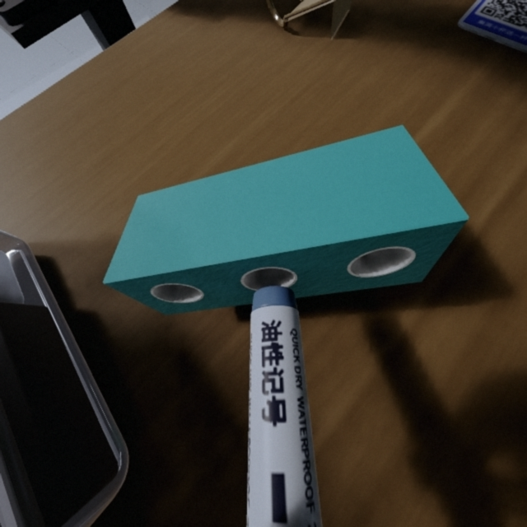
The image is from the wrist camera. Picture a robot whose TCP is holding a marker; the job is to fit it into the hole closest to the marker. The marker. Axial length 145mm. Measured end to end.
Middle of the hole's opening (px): (268, 280)
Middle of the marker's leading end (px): (273, 293)
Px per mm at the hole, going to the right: 2.7
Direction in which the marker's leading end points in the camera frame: [-0.02, -0.84, 0.54]
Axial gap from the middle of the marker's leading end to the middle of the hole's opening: 3.7 mm
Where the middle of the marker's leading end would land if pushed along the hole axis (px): (273, 284)

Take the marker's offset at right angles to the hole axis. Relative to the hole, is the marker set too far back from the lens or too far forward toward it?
Too far back from the lens, 3.7 mm.

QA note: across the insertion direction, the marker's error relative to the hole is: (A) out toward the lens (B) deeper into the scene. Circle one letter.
B

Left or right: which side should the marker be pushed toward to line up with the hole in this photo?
left

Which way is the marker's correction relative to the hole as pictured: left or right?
Left
